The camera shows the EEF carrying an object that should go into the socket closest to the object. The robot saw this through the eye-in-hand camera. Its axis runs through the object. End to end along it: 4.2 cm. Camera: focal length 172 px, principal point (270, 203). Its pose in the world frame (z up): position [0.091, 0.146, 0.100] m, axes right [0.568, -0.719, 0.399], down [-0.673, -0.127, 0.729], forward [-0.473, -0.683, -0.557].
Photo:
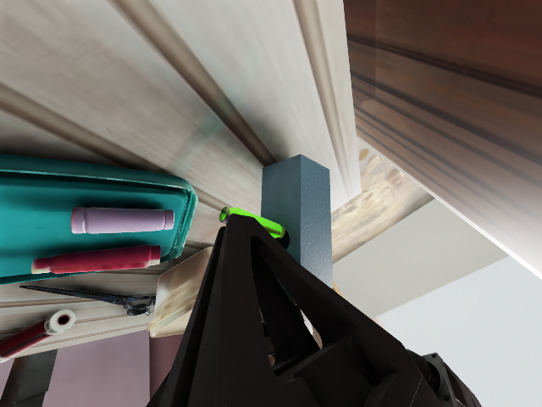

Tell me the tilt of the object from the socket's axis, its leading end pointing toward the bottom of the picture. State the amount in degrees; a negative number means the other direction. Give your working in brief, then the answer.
Leading end at (281, 232)
30 mm back along its center line: (243, 220)
If it were straight, that would be at (243, 231)
The difference has a component of 11.8 px toward the top of the picture
At about 1.87 px/mm, that's 11.8 / 1.87 = 6.3 mm
Its tail end leans asin(6.3 / 30) = 12° that way, so its leading end points toward the bottom of the picture
So: 12

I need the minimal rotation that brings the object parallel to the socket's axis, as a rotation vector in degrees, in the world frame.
[11, 0, 5]

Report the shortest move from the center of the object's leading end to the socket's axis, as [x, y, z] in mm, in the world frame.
[-3.7, 0.0, 3.2]

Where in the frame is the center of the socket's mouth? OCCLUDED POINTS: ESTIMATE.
(281, 239)

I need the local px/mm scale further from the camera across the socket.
1.1

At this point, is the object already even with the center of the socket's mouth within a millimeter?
Yes

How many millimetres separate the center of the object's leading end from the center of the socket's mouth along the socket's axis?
0.9 mm

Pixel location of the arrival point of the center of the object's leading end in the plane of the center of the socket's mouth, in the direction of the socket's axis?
(282, 232)

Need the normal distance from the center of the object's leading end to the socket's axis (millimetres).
4.9 mm
